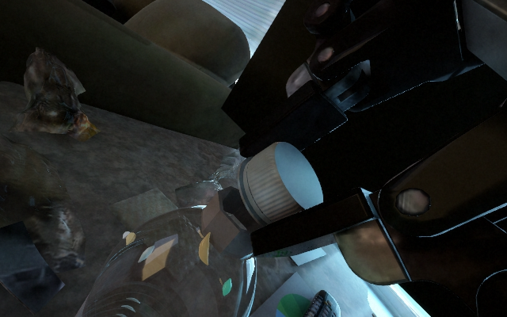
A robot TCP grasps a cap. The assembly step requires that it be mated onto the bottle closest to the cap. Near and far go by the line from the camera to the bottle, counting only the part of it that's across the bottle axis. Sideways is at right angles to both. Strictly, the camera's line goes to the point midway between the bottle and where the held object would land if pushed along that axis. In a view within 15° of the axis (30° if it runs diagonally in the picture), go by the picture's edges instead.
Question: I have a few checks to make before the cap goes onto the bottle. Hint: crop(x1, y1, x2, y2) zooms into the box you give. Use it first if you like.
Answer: crop(180, 110, 330, 260)
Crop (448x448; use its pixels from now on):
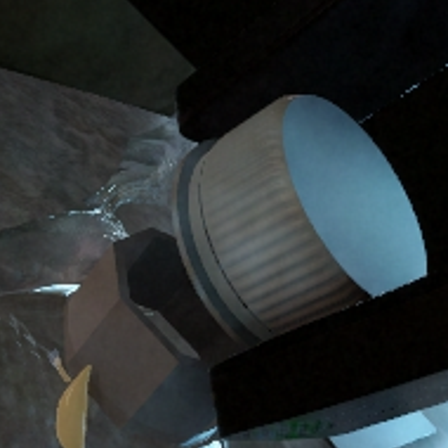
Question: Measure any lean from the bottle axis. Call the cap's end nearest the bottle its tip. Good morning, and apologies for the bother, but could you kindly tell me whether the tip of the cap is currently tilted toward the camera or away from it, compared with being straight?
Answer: Away
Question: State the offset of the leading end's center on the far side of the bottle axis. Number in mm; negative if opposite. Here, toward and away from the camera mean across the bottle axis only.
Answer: 6
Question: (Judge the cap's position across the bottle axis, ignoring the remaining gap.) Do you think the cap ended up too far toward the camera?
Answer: No
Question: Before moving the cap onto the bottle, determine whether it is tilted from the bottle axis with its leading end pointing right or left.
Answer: Left
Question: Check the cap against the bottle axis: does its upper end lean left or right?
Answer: Right
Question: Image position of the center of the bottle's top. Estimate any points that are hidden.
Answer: (195, 298)
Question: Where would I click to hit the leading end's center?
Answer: (259, 247)
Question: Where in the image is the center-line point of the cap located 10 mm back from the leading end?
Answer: (321, 215)
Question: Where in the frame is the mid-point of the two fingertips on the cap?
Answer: (245, 254)
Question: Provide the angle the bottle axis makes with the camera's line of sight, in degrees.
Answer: 59.8°
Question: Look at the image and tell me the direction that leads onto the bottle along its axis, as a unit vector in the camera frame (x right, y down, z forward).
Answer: [-0.58, 0.75, 0.32]
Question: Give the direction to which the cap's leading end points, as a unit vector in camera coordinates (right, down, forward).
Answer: [-0.70, 0.48, 0.53]
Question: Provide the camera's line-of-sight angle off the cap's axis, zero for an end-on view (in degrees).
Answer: 56.3°
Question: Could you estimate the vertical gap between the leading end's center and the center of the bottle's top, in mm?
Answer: 8 mm
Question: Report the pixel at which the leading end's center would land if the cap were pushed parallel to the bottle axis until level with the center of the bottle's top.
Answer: (222, 291)
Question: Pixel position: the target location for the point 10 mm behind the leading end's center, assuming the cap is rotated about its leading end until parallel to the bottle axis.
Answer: (308, 190)
